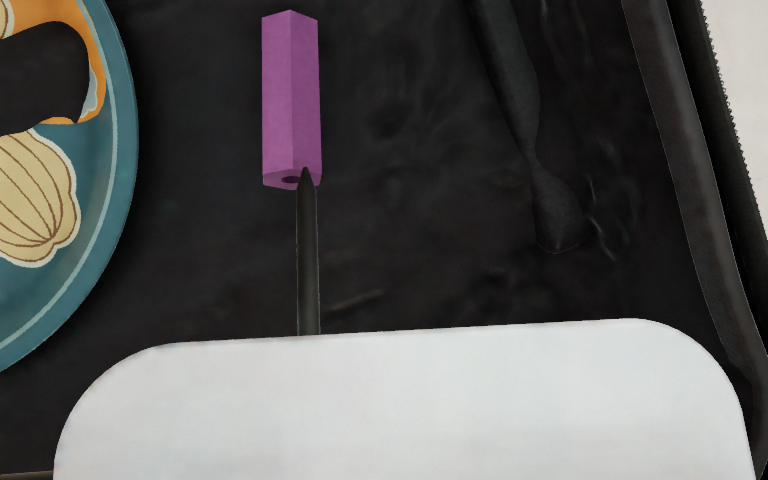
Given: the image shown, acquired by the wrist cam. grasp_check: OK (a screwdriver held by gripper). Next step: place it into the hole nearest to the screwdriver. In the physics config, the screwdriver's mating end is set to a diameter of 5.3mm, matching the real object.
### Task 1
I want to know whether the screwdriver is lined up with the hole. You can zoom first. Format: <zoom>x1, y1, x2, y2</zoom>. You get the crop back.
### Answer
<zoom>260, 100, 420, 260</zoom>
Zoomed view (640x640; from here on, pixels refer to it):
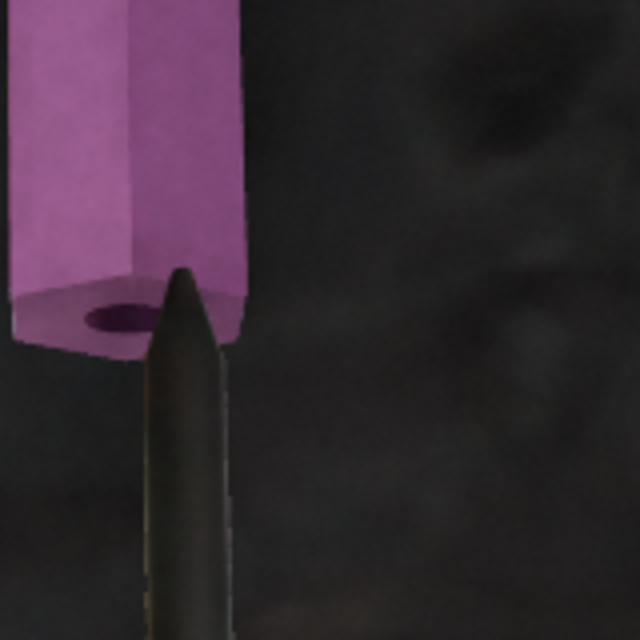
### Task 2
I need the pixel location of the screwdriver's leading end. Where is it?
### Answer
(182, 272)
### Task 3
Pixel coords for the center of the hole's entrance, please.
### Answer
(128, 319)
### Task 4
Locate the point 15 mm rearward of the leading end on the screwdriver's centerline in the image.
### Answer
(186, 472)
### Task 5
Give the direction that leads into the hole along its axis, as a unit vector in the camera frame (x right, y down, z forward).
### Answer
[-0.05, -0.97, 0.24]
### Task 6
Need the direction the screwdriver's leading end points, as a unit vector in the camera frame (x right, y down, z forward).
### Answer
[-0.07, -0.91, 0.42]
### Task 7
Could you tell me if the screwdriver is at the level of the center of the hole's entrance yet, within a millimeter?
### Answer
Yes
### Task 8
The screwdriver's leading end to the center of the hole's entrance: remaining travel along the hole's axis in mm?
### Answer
0.3 mm
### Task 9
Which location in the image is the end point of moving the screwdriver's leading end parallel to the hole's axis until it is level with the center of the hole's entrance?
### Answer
(181, 268)
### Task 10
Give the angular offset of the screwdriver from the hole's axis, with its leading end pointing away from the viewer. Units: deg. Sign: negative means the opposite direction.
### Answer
11
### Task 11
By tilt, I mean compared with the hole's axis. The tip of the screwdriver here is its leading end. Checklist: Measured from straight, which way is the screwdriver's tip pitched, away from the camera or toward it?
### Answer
The tip is pitched 11° away from the camera.
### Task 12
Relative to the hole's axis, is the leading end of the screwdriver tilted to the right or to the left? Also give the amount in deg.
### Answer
0°
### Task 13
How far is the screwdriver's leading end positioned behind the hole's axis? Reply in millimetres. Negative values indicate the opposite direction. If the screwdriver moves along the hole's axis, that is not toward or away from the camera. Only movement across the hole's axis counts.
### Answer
-9.9
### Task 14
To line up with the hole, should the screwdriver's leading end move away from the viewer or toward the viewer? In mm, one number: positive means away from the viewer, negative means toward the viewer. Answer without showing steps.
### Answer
9.9
